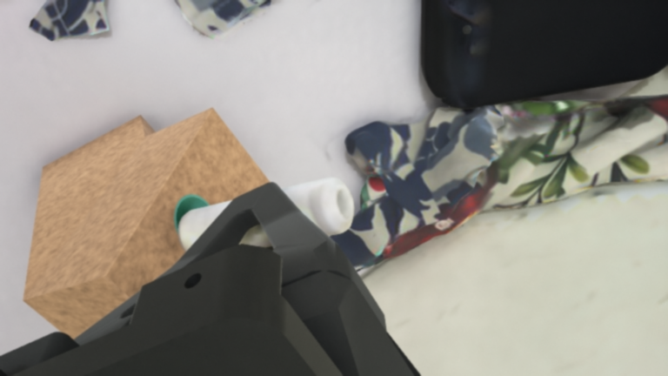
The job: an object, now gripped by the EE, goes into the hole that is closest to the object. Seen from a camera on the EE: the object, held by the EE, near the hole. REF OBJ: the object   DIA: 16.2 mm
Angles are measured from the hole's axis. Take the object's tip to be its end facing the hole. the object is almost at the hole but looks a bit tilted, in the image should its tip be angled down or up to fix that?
its tip should be angled down.

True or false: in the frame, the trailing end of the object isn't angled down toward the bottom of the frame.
False

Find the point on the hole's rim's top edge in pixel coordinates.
[188, 197]

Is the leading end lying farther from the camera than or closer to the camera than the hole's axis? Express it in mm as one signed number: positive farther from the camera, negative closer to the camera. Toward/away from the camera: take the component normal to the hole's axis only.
-7.7

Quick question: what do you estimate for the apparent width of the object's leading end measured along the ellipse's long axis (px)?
45 px

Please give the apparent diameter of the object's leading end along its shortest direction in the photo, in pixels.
31 px

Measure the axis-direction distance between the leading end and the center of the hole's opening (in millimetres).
3.1 mm

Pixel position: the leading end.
[191, 235]

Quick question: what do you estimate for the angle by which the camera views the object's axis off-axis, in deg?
47°

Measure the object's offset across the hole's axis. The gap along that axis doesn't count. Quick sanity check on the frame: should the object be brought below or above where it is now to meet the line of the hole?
Above

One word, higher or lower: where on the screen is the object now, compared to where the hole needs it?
lower

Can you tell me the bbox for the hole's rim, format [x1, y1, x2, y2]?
[176, 197, 216, 251]

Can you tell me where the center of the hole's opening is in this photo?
[197, 223]

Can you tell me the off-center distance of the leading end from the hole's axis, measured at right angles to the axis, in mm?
8.3 mm
